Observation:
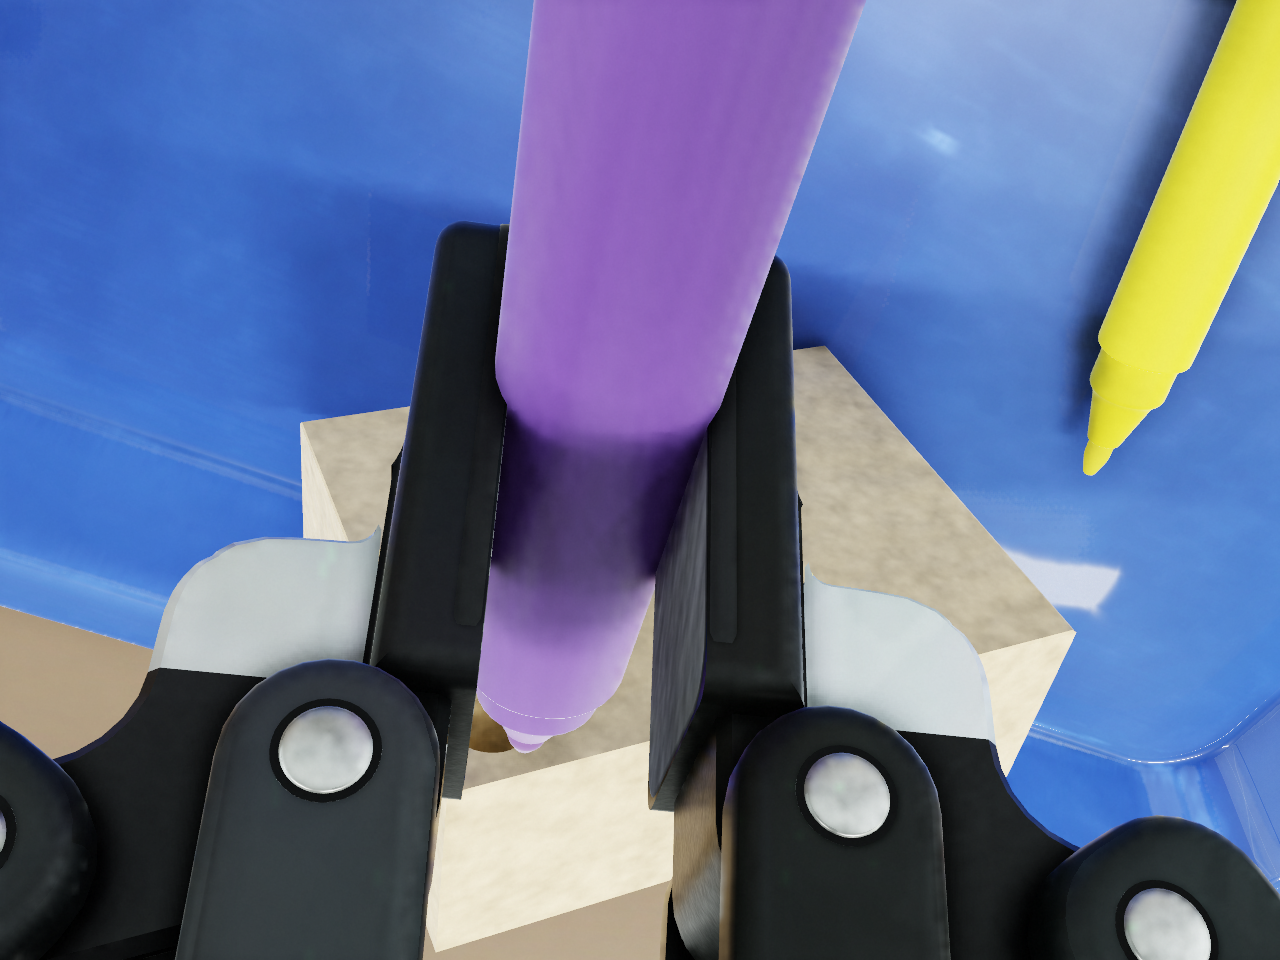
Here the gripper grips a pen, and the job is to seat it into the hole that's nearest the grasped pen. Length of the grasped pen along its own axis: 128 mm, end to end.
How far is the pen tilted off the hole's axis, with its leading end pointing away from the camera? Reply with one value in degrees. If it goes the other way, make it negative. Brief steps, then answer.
If it were straight, the pen would be seen about 39° from end-on
It's seen about 21° from end-on
Its tail end leans 39 - 21 = 18° nearer to the camera, so its leading end points further from the camera
Final answer: 18

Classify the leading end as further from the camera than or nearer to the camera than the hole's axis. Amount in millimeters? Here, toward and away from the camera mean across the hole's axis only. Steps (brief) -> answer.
Leading end at [523, 746], hole at [490, 725]
Gap along the axis ≈ 4.6 mm
Pushed straight in, it lands at [520, 771]
Its miss has a component of 43.7 px nearer to the camera
Scale that way ≈ 6.74 px/mm
Offset = 43.7 / 6.74 = 6.5 mm
Final answer: 6.5 mm nearer

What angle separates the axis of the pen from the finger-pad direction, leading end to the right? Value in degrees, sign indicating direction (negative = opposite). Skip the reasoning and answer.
0

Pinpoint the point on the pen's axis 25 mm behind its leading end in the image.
[544, 657]

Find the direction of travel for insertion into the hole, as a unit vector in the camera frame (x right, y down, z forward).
[-0.13, 0.76, 0.63]

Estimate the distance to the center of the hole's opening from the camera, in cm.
16.7 cm

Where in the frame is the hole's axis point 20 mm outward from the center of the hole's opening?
[501, 607]

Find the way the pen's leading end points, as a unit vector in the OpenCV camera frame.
[-0.15, 0.52, 0.84]

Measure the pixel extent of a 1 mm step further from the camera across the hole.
6.5

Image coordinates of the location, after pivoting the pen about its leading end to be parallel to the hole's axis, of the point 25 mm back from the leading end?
[543, 590]
